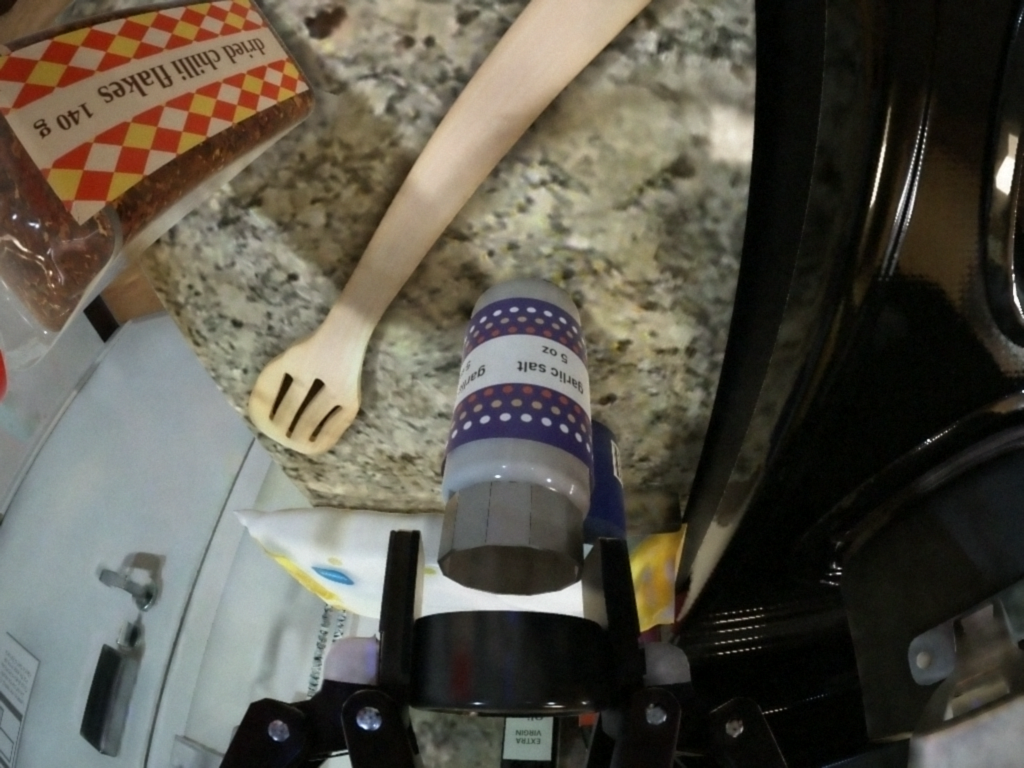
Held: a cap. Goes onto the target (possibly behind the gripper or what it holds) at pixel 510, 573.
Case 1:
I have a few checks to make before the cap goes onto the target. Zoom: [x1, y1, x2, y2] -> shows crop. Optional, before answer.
[370, 458, 680, 768]
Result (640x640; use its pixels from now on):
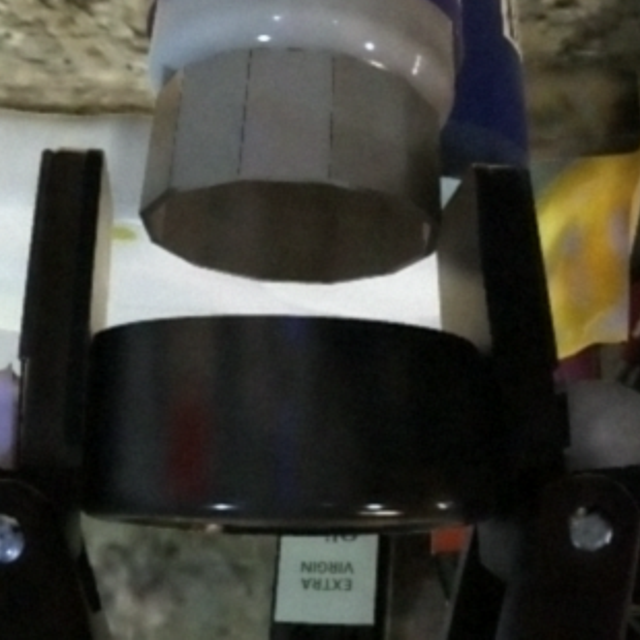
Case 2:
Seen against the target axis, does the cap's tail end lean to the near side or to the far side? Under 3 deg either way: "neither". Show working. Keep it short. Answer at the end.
If it were straight, the cap would be seen about 76° from end-on
It's seen about 77° from end-on
Its tail end leans 77 - 76 = 1° to the far side, so its leading end points to the near side
So: neither
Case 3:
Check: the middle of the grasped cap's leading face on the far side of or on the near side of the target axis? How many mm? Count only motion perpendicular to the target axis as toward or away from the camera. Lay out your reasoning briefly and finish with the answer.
Leading end at x=280, y=354, target at x=289, y=237
Gap along the axis ≈ 17.7 mm
Pushed straight on, it lands at x=289, y=217
Its miss has a component of 19.9 px to the near side
Scale that way ≈ 2.88 px/mm
Offset = 19.9 / 2.88 = 6.9 mm
So: near side, 6.9 mm
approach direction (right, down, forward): [0.06, -0.71, 0.70]
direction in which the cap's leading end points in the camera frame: [-0.02, -0.73, 0.68]
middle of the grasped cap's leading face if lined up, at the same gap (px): x=281, y=367
